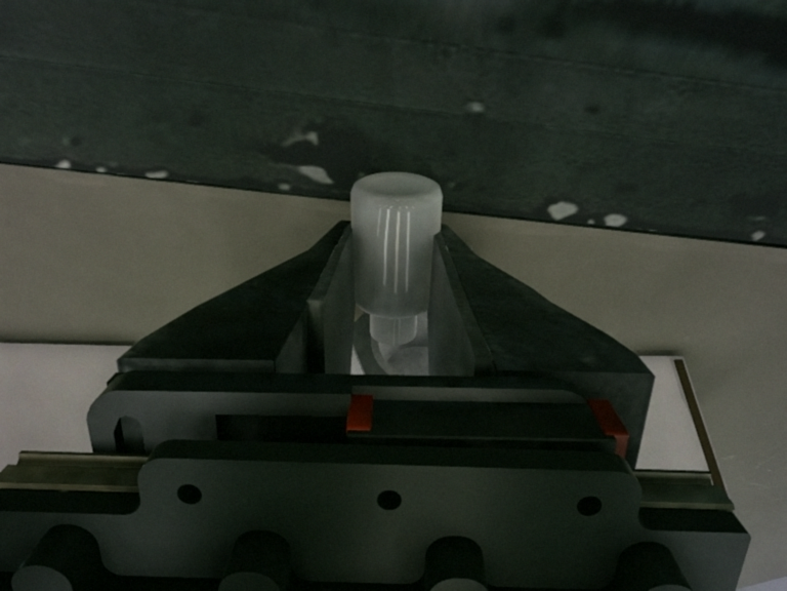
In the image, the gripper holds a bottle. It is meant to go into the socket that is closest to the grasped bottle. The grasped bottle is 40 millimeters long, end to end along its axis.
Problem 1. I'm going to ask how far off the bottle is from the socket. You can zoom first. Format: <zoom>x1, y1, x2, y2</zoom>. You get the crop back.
<zoom>190, 130, 500, 440</zoom>
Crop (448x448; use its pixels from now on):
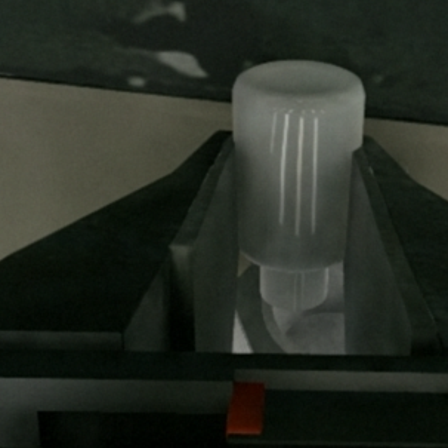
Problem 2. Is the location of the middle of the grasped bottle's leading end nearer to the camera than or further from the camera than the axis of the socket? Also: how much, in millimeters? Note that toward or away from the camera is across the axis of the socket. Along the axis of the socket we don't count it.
2.2 mm nearer
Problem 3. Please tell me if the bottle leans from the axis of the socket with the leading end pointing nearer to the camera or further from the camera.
nearer
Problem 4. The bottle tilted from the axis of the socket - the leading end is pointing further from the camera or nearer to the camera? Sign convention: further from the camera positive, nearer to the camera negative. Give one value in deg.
-25.7
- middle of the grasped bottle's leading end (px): (293, 291)
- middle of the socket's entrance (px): (337, 303)
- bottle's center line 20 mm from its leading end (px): (296, 192)
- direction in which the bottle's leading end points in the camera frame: [-0.02, 0.87, 0.50]
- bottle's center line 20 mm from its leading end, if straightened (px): (294, 227)
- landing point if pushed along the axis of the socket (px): (293, 311)
